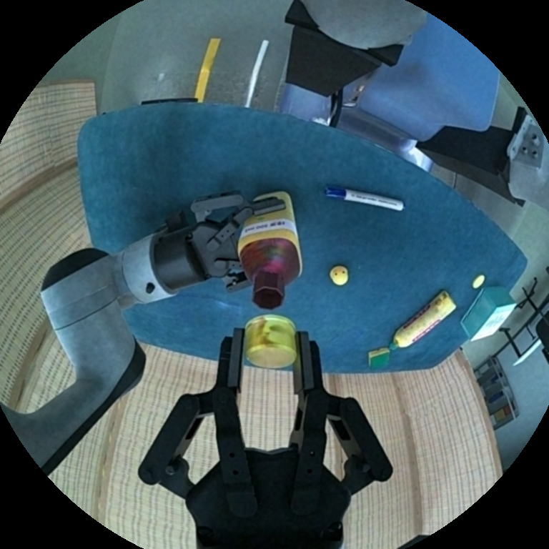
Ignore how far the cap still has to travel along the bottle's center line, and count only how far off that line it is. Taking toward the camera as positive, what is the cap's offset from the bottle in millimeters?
6.4 mm

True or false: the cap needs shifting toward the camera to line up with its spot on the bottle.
False

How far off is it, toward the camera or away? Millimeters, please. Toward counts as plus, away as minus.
+6.4 mm

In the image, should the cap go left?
Yes

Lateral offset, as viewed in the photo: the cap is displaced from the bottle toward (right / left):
Right
